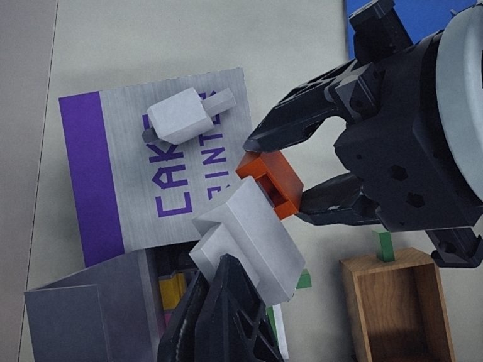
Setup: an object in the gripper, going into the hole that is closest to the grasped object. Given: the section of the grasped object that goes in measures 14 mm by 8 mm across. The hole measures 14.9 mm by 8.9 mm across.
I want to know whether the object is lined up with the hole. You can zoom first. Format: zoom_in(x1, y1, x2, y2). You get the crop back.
zoom_in(190, 140, 320, 270)
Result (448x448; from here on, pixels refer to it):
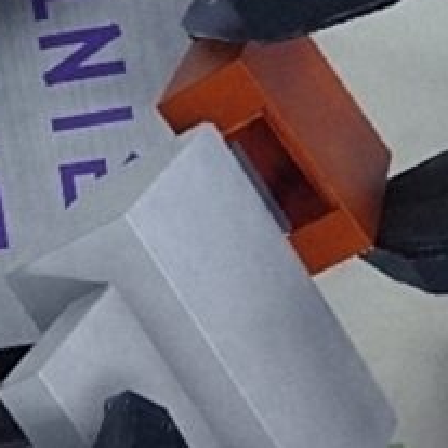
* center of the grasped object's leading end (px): (246, 186)
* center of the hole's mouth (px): (265, 176)
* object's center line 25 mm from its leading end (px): (180, 275)
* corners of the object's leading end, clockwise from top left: (201, 157), (240, 137), (291, 216), (252, 235)
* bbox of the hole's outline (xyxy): [199, 111, 330, 238]
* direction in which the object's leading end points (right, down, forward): [0.35, -0.38, 0.85]
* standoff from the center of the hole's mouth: 4 mm
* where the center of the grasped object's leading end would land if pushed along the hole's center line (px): (252, 172)
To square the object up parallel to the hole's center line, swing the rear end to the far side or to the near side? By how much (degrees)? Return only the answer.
1.0° to the far side
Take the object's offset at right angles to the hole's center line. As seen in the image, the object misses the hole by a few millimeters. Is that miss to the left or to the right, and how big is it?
To the left, 2 mm
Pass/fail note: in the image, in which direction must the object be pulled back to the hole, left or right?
Right
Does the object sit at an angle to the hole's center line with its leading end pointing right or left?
right
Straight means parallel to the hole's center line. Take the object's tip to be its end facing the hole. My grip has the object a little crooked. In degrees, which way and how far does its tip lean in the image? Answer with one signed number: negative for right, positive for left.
-7.9°
